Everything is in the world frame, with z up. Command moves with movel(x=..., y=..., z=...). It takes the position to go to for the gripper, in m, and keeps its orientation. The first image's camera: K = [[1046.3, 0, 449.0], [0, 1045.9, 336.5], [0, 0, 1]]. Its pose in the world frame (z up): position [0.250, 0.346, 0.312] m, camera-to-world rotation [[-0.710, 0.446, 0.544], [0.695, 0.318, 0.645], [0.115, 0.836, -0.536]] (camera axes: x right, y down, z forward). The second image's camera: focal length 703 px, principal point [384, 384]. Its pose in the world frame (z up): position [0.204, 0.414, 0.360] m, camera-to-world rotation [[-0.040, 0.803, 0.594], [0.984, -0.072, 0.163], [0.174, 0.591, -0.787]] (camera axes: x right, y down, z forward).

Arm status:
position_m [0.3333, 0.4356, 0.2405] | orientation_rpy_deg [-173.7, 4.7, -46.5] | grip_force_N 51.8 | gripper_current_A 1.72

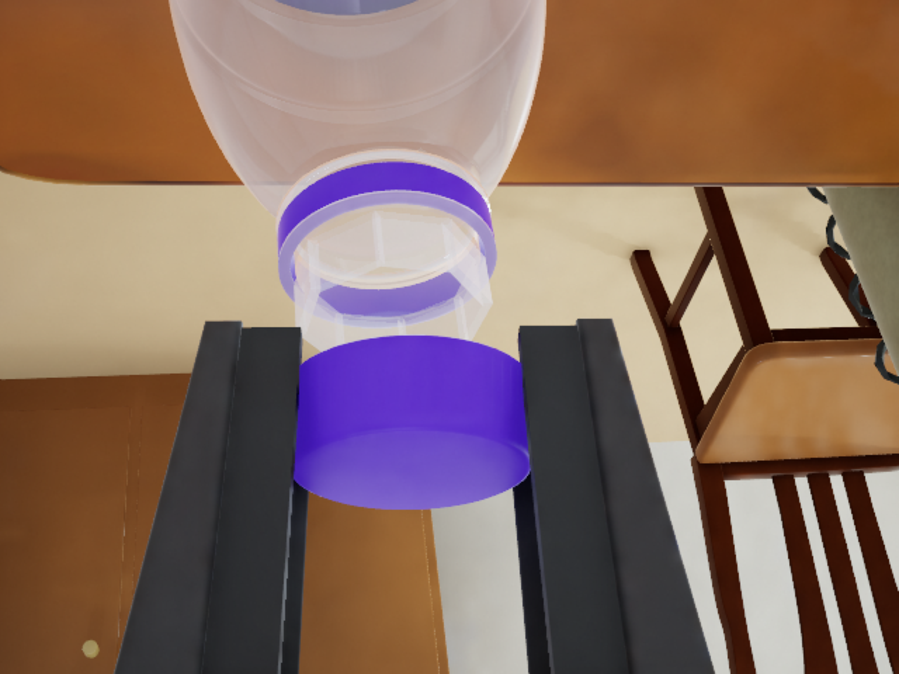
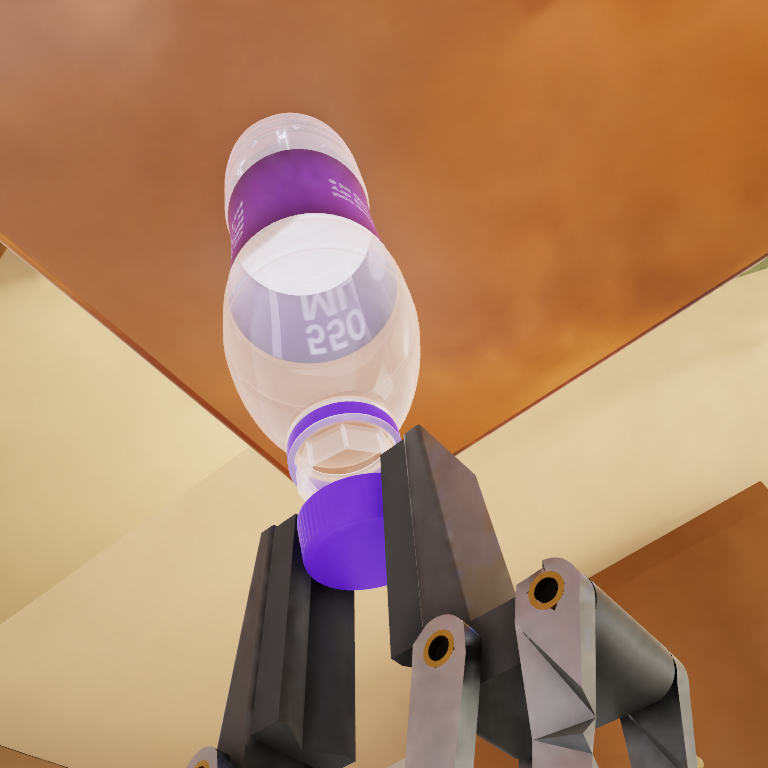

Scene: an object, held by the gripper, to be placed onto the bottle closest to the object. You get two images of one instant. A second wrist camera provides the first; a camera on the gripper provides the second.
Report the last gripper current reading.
1.72 A
